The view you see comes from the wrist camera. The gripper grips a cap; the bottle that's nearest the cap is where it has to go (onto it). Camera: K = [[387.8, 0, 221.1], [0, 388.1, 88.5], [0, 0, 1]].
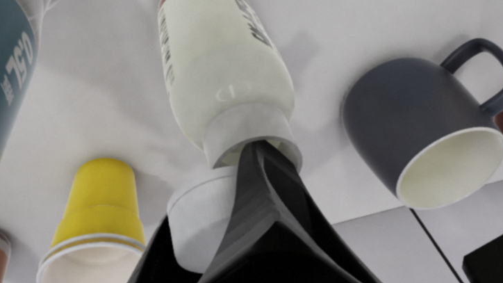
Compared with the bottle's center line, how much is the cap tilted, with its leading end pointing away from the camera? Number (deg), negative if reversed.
-6
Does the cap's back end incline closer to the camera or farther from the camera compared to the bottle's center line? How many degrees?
farther, 6°
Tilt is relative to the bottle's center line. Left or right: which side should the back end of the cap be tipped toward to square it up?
Left
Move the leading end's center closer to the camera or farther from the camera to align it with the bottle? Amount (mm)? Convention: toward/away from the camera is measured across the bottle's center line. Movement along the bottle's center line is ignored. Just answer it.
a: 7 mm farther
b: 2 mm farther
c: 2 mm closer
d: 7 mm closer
d
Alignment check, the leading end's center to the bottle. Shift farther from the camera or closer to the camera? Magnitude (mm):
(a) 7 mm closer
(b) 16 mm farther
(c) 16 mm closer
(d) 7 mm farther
a
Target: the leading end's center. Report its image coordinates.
[221, 200]
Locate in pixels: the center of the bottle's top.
[257, 171]
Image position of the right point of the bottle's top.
[302, 158]
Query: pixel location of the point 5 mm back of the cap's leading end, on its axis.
[224, 213]
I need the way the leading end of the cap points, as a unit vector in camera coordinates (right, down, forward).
[-0.23, -0.64, 0.73]
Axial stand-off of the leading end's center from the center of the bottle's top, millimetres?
3 mm
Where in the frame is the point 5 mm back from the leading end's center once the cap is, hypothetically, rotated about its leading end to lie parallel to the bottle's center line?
[223, 212]
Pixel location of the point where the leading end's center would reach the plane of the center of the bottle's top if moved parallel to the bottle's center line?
[219, 194]
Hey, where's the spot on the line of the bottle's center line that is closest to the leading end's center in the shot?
[259, 177]
